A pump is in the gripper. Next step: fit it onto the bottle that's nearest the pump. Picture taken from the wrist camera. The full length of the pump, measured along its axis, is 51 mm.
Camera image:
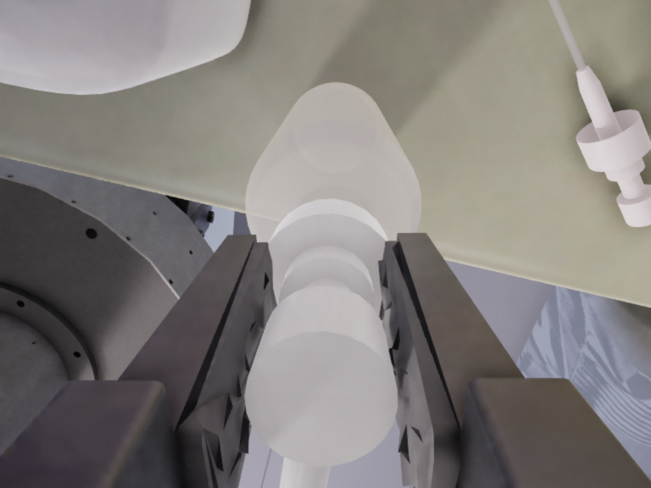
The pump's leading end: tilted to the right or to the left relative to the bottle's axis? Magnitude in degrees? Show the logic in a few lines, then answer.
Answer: Leading end at (329, 258)
50 mm back along its center line: (316, 413)
If it were straight, that would be at (321, 458)
The difference has a component of 5.9 px to the left
At about 9.47 px/mm, that's 5.9 / 9.47 = 0.6 mm
Its rear end leans asin(0.6 / 50) = 1° that way, so its leading end points to the right
So: 1° right
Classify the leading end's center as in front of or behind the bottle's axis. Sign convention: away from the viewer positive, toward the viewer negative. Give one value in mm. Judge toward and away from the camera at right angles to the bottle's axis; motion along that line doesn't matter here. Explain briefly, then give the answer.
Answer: Leading end at (329, 258), bottle at (332, 228)
Gap along the axis ≈ 14.7 mm
Pushed straight on, it lands at (330, 230)
Its miss has a component of 2.2 px away from the viewer
Scale that way ≈ 3.95 px/mm
Offset = 2.2 / 3.95 = 0.6 mm
So: 0.6
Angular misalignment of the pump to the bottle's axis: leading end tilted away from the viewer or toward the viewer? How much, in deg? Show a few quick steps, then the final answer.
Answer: Leading end at (329, 258)
50 mm back along its center line: (316, 413)
If it were straight, that would be at (321, 458)
The difference has a component of 42.4 px toward the viewer
At about 7.07 px/mm, that's 42.4 / 7.07 = 6.0 mm
Its rear end leans asin(6.0 / 50) = 7° that way, so its leading end points away from the viewer
So: 7° away
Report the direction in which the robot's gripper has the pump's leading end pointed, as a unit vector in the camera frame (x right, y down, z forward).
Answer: [0.03, -0.29, 0.96]
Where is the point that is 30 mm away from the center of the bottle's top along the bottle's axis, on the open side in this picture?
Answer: (330, 293)
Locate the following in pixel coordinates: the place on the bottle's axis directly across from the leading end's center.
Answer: (331, 255)
